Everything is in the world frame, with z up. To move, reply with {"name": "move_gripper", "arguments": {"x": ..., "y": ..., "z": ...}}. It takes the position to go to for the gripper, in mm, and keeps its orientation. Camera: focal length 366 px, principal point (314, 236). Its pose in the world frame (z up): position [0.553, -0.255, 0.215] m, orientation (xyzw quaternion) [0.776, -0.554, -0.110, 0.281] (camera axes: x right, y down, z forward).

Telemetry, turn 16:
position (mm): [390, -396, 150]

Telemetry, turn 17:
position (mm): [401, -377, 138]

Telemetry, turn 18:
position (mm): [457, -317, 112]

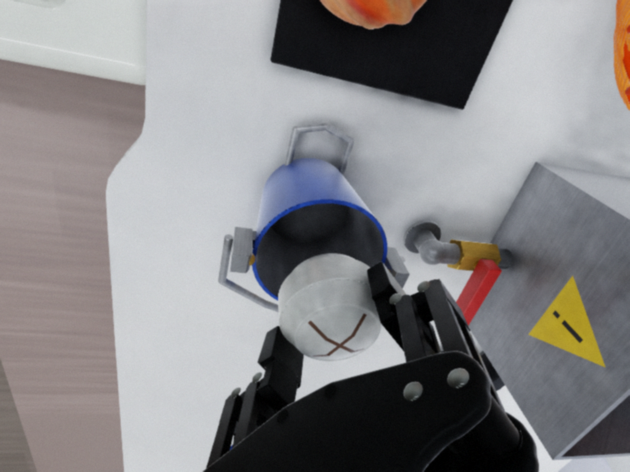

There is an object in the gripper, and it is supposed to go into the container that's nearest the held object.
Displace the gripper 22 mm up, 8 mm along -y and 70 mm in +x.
{"name": "move_gripper", "arguments": {"x": 527, "y": -325, "z": 134}}
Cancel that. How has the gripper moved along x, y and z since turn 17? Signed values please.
[56, 60, -26]
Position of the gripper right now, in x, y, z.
[457, -317, 112]
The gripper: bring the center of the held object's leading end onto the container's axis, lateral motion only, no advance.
{"name": "move_gripper", "arguments": {"x": 459, "y": -315, "z": 112}}
